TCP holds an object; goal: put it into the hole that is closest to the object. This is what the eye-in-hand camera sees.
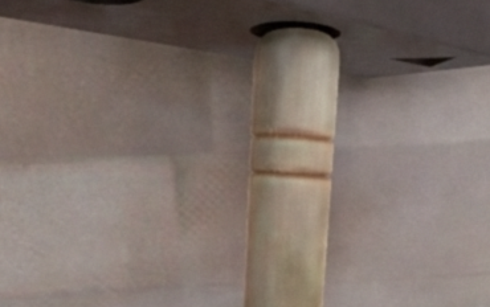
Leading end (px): [297, 35]
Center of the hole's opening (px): [294, 33]
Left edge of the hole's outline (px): [249, 30]
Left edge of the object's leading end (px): [259, 34]
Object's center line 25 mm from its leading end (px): [291, 162]
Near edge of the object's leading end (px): [298, 22]
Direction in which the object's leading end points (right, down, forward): [0.04, -0.99, -0.14]
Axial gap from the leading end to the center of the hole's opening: 0.5 mm
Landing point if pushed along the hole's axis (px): [297, 33]
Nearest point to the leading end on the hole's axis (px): [294, 35]
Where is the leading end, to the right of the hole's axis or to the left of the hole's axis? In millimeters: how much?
0.5 mm right
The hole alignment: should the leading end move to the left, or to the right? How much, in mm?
0.5 mm left
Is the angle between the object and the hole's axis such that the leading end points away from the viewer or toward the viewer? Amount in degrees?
5° away
